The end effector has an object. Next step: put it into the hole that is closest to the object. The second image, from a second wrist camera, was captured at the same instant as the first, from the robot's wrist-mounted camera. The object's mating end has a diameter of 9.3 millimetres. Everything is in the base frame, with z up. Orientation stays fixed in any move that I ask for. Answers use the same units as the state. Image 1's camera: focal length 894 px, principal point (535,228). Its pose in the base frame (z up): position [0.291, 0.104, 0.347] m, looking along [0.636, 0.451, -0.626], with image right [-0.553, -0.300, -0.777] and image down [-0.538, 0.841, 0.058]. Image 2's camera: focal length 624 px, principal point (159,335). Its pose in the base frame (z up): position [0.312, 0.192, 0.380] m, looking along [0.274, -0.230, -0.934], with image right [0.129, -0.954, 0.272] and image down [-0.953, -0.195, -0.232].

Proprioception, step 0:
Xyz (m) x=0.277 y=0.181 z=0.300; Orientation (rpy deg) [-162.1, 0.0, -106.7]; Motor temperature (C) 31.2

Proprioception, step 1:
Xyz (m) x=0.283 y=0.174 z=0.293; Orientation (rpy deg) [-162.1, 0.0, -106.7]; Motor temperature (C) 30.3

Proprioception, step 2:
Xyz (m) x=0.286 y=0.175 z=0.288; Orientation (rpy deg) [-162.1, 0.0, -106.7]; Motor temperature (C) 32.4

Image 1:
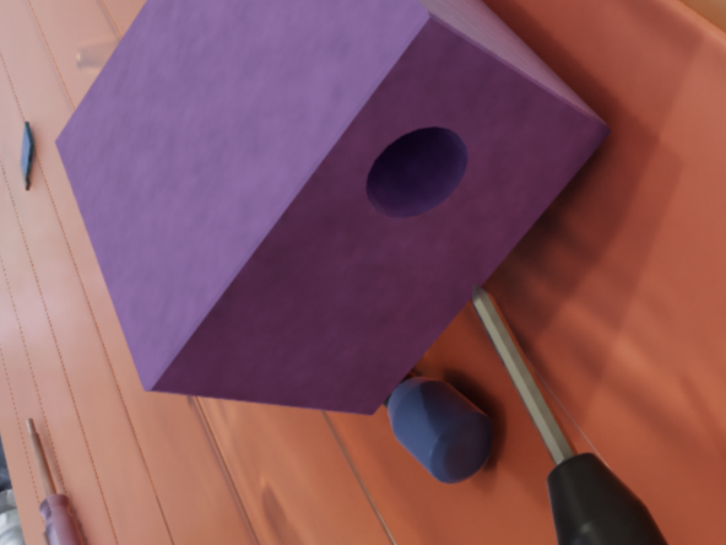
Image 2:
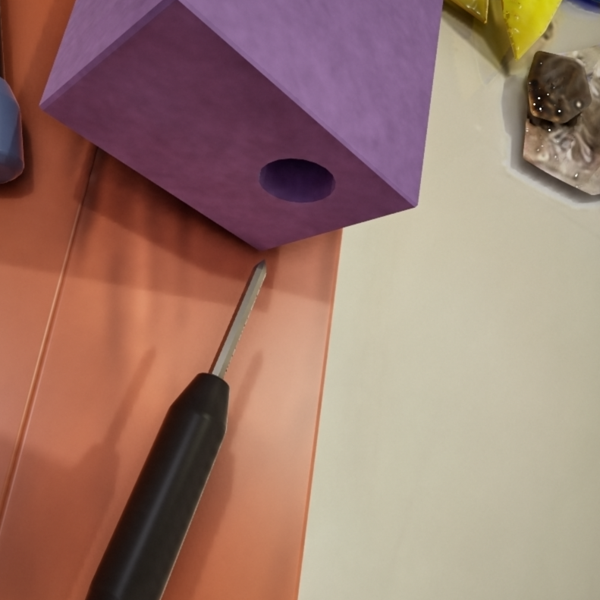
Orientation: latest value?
[-162.1, 0.0, -106.7]

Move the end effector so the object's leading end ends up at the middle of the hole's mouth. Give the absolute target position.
x=0.302 y=0.170 z=0.288
